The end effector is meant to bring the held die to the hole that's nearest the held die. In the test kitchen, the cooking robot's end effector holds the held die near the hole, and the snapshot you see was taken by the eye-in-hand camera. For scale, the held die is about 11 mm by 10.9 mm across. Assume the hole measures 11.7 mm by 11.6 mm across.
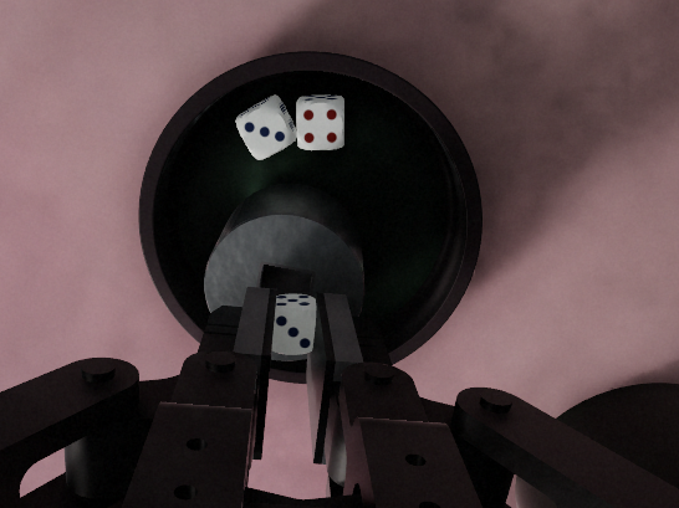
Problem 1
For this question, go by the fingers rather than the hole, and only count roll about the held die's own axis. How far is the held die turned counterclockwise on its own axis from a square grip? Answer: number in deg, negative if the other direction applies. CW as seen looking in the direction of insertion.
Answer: 6
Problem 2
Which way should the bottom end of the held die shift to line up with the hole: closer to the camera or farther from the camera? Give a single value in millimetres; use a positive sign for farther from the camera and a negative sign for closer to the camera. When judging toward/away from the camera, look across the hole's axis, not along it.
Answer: -5
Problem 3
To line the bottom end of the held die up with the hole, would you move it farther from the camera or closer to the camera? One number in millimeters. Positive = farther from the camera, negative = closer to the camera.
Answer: -5
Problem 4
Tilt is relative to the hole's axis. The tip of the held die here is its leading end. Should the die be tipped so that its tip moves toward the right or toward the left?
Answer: Its tip should move toward the right.
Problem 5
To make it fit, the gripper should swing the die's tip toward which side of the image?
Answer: Right
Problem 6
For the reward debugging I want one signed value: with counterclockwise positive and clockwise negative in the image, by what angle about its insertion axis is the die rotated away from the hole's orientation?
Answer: 11°
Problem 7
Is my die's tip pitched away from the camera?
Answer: Yes.
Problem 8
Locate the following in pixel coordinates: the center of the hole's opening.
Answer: [283, 291]
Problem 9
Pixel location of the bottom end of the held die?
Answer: [292, 315]
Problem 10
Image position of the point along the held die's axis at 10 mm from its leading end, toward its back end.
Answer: [293, 330]
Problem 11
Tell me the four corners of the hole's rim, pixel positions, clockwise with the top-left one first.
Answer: [262, 264], [313, 273], [304, 318], [255, 309]
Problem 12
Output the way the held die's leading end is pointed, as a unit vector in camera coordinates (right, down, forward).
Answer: [-0.03, -0.37, 0.93]
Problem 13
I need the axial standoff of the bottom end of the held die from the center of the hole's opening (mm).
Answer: 2 mm
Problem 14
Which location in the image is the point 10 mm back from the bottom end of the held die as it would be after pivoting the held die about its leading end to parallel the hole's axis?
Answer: [289, 335]
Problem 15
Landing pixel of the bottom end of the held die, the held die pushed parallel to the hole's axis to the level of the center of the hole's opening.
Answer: [293, 311]
